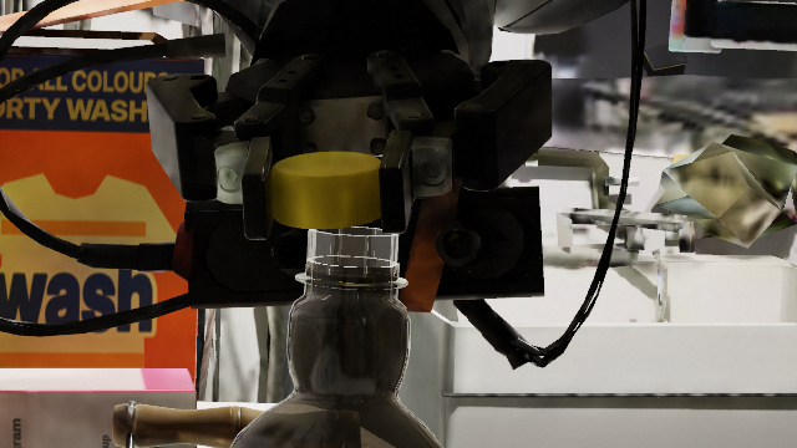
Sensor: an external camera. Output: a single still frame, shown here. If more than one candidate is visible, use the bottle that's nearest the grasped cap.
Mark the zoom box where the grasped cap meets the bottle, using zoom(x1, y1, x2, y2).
zoom(210, 40, 470, 300)
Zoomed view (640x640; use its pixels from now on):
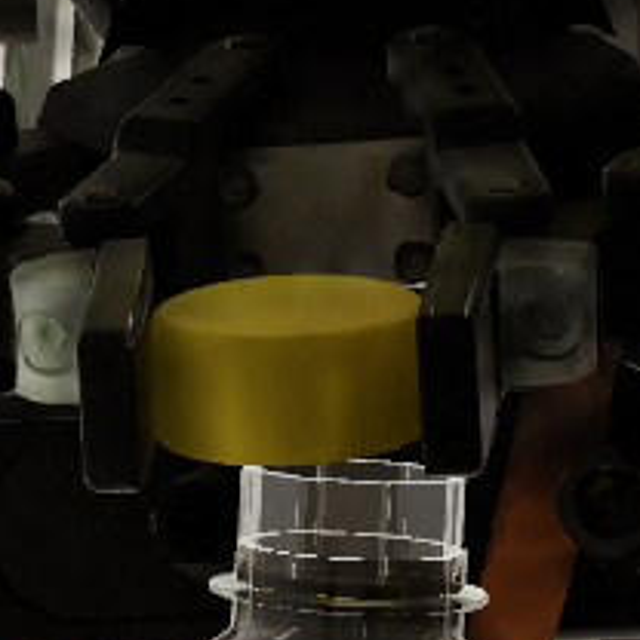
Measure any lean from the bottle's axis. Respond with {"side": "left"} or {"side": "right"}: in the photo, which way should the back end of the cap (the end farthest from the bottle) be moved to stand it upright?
{"side": "right"}
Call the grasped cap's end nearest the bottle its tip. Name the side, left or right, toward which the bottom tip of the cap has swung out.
right
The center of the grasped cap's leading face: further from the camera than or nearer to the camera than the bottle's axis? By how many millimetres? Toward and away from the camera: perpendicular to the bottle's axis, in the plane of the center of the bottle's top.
Hard to tell from this view: probably between 15.0 mm nearer and 1.0 mm further. I'd look again from closer, or from another side.
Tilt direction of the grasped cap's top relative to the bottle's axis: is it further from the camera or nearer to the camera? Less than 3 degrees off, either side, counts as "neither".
Nearer
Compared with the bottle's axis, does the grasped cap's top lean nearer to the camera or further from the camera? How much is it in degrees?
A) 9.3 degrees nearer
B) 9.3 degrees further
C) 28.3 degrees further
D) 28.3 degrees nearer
A
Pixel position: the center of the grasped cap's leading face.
(294, 430)
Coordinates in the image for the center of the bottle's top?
(354, 469)
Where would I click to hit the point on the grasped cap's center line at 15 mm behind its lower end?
(288, 313)
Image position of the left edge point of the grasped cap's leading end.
(155, 436)
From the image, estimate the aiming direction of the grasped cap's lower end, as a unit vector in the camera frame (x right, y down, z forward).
[0.05, 0.96, 0.26]
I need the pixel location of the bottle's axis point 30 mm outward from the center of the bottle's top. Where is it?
(364, 230)
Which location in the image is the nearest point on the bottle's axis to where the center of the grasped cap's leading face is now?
(356, 430)
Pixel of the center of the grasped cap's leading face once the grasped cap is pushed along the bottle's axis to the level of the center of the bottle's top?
(293, 469)
